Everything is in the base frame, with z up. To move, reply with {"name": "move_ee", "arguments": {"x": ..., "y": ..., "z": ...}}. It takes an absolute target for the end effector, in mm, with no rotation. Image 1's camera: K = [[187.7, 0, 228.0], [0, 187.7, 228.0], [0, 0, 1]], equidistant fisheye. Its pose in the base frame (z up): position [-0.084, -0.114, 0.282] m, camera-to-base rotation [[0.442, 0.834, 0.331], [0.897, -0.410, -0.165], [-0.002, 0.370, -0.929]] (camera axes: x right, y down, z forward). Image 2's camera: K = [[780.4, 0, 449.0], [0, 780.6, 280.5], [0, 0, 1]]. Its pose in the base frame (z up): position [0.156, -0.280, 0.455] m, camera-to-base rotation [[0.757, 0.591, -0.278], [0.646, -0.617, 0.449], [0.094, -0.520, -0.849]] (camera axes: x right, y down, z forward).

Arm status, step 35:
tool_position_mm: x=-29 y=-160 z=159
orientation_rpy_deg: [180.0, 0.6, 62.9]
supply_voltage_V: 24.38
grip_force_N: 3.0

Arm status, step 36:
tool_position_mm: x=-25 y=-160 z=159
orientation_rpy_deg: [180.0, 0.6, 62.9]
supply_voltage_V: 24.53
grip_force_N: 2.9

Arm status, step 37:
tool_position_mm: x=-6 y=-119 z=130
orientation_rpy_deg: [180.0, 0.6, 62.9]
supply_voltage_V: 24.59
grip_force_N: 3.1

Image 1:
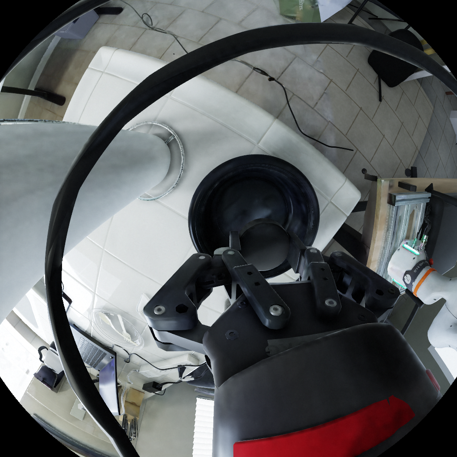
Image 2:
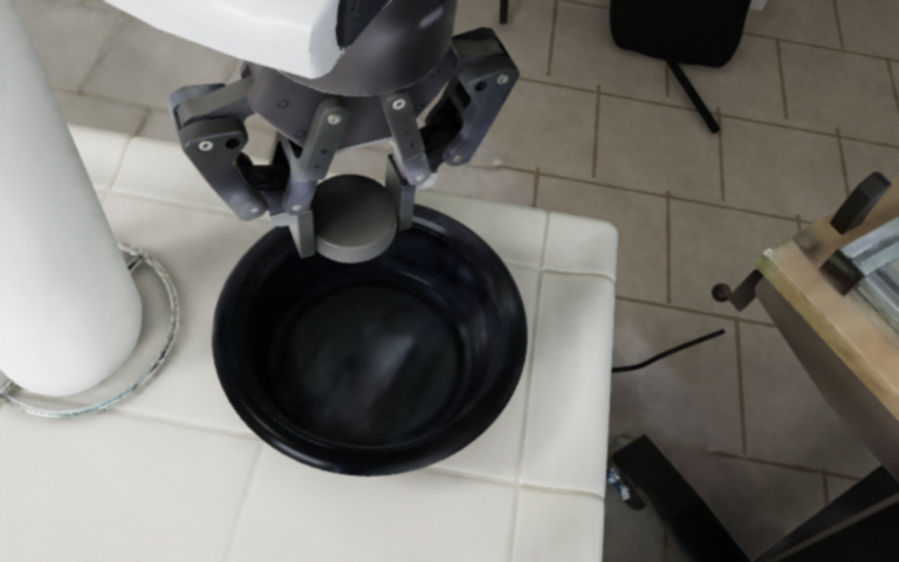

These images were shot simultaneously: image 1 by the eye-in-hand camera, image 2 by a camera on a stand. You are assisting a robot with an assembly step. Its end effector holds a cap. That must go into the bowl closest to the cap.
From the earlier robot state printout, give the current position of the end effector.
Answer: x=-6 y=-119 z=130
